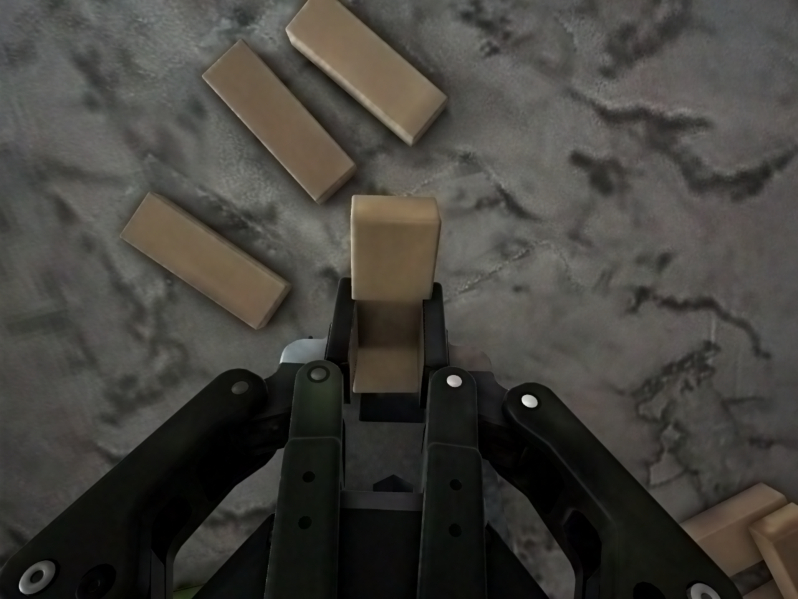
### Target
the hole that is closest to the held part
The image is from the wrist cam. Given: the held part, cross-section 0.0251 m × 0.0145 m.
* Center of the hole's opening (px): (393, 406)
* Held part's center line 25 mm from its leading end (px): (388, 333)
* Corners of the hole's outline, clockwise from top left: (361, 391), (426, 393), (428, 423), (358, 421)
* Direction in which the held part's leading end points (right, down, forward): [-0.06, 0.76, 0.65]
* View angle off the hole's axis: 42 degrees
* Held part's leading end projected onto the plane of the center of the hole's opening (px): (384, 392)
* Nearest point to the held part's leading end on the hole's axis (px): (394, 392)
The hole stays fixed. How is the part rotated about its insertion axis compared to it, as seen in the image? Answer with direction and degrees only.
counterclockwise 3 degrees
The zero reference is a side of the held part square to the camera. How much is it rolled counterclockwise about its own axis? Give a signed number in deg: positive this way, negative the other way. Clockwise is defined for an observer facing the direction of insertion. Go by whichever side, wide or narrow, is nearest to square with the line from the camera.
+4
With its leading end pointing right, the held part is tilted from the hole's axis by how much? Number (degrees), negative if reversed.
0
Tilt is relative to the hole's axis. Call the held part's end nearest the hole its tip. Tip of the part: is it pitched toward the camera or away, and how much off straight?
Away, 6°
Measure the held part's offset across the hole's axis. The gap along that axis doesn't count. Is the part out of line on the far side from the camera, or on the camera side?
On the far side from the camera, 7.2 mm.
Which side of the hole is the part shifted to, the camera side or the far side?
The far side, 7.2 mm.
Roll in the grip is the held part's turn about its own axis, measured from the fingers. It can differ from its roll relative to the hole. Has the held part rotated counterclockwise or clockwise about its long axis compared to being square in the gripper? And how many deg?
4 degrees counterclockwise
